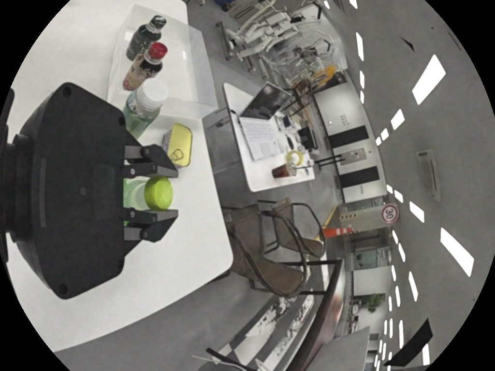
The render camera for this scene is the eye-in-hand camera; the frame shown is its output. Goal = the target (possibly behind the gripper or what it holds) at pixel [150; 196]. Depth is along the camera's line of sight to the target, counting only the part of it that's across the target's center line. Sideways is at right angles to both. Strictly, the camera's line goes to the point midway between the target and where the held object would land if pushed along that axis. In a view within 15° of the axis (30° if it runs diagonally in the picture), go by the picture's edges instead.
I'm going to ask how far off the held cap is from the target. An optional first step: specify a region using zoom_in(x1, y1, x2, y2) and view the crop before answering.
zoom_in(110, 140, 210, 240)
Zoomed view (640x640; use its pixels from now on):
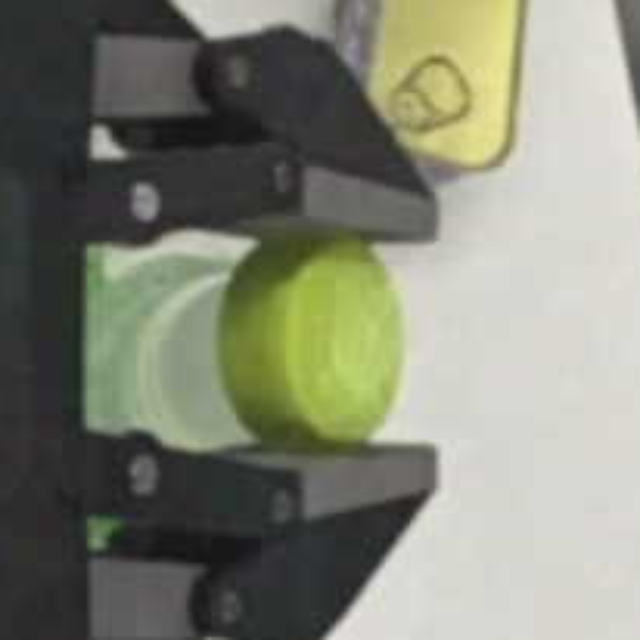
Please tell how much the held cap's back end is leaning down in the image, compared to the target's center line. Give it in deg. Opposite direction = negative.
18
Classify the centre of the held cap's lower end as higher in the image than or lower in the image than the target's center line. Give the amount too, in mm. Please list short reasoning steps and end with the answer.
Leading end at [287, 342], target at [259, 358]
Gap along the axis ≈ 11.8 mm
Pushed straight on, it lands at [257, 356]
Its miss has a component of 2.4 px up in the image
Scale that way ≈ 6.7 px/mm
Offset = 2.4 / 6.7 = 0.4 mm
Final answer: higher, 0.4 mm
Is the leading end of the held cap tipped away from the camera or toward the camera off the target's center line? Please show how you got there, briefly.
Leading end at [287, 342]
10 mm back along its center line: [342, 341]
If it were straight, that would be at [315, 329]
The difference has a component of 23.6 px away from the camera
At about 6.36 px/mm, that's 23.6 / 6.36 = 3.7 mm
Its back end leans asin(3.7 / 10) = 22° that way, so its leading end points toward the camera
Final answer: toward
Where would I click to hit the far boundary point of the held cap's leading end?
[343, 302]
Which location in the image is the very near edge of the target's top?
[187, 392]
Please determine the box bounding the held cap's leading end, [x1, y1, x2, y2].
[215, 233, 348, 452]
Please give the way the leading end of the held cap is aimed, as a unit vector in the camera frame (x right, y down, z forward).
[-0.99, 0.03, 0.15]
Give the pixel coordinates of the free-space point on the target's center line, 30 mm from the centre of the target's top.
[343, 319]
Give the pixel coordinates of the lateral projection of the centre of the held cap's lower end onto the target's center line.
[289, 344]
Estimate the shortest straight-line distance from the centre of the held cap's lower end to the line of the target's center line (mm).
0.4 mm
